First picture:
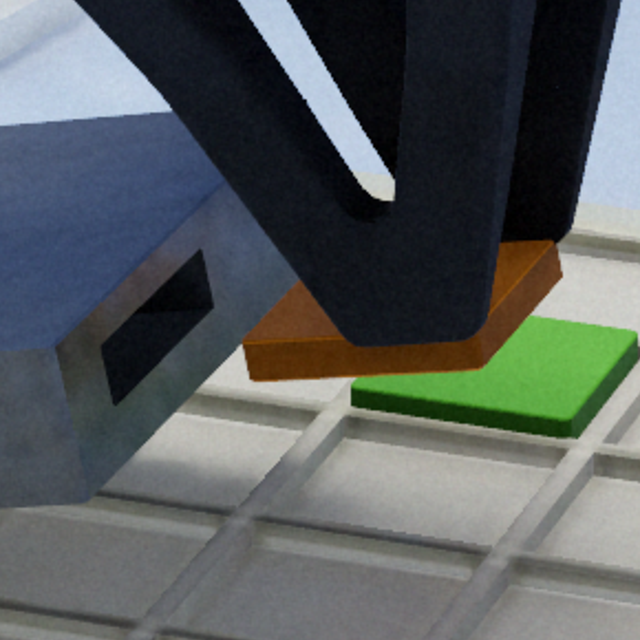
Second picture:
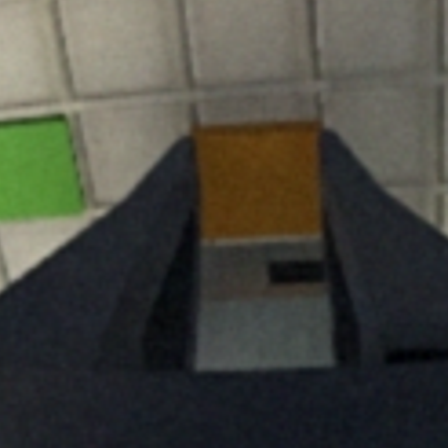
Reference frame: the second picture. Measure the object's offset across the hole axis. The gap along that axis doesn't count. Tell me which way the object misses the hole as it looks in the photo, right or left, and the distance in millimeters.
Left, 13.4 millimeters
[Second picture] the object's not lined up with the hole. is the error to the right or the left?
to the left
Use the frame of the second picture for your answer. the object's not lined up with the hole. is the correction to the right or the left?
to the right
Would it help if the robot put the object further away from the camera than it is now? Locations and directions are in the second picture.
No
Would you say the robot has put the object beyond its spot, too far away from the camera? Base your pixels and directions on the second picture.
Yes
